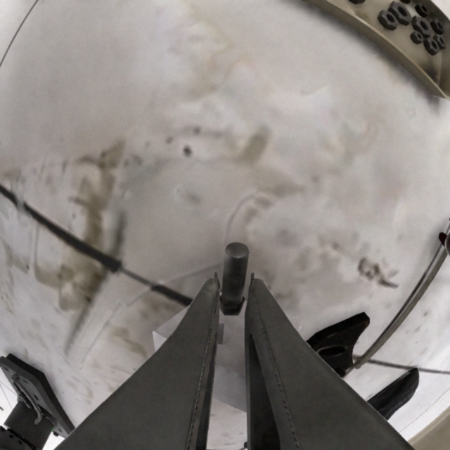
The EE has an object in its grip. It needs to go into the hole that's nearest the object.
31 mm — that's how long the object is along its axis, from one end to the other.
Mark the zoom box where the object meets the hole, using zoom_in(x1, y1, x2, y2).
zoom_in(120, 220, 290, 390)
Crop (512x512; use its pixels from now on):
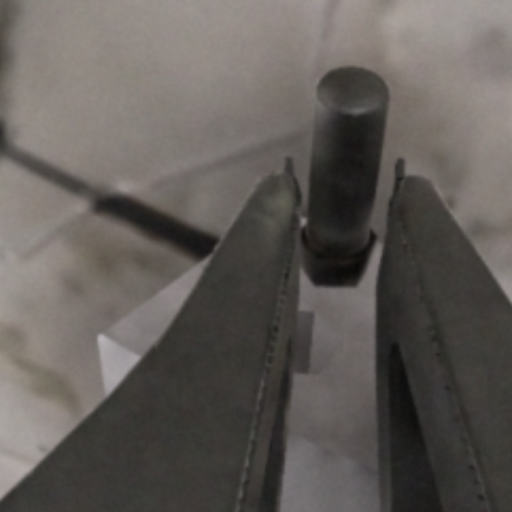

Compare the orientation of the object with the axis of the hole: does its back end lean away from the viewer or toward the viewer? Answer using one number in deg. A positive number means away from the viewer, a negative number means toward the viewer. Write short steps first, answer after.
If it were straight, the object would be seen about 55° from end-on
It's seen about 37° from end-on
Its back end leans 55 - 37 = 18° toward the viewer, so its leading end points away from the viewer
Final answer: -18

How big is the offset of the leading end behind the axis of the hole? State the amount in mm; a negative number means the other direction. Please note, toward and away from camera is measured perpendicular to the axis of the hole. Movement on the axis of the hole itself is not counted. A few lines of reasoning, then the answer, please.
Leading end at (334, 262), hole at (287, 339)
Gap along the axis ≈ 16.8 mm
Pushed straight in, it lands at (324, 350)
Its miss has a component of 7.1 px toward the viewer
Scale that way ≈ 4.26 px/mm
Offset = 7.1 / 4.26 = 1.7 mm
Final answer: -1.7

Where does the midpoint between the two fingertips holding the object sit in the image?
(340, 208)

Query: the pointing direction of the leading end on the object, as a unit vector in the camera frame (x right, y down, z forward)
[-0.05, 0.84, 0.54]

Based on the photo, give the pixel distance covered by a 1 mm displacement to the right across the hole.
6.6

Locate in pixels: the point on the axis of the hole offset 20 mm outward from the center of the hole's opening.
(295, 233)

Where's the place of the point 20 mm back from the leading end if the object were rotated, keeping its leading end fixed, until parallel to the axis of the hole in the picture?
(347, 132)
